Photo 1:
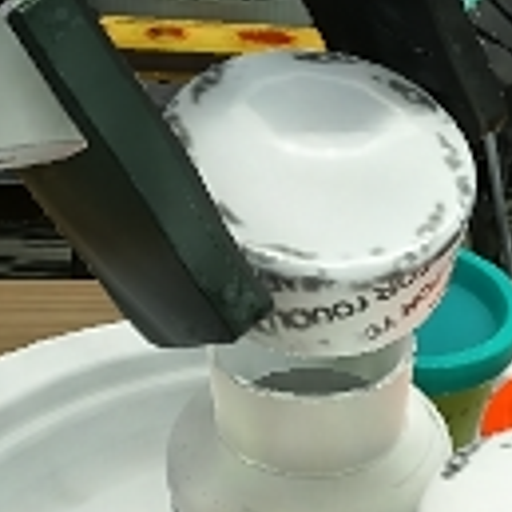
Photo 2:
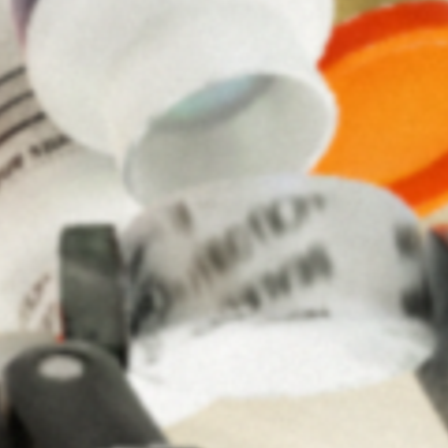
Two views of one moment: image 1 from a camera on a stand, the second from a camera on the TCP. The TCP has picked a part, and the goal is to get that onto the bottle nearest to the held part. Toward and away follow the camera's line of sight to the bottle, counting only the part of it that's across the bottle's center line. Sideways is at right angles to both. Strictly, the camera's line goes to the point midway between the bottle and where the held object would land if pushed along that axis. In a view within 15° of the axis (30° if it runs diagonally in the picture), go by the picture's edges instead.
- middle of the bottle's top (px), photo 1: (311, 336)
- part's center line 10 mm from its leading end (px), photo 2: (271, 302)
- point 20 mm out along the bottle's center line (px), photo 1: (310, 209)
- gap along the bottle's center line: 14 mm
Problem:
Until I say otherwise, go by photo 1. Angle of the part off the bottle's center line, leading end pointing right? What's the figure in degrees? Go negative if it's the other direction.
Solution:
-4
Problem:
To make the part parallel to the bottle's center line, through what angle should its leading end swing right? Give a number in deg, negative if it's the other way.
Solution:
4
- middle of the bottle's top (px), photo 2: (229, 148)
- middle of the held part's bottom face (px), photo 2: (265, 229)
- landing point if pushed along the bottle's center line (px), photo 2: (229, 149)
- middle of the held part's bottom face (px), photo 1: (311, 249)
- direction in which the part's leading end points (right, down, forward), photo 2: [0.00, -0.91, 0.42]
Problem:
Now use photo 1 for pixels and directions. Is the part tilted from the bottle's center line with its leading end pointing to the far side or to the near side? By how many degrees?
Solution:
far side, 20°
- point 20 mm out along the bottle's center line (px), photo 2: (280, 263)
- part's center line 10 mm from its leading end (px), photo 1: (316, 196)
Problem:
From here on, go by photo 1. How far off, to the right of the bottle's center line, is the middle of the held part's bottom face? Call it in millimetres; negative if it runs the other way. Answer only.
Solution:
0
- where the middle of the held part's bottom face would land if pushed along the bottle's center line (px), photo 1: (312, 337)
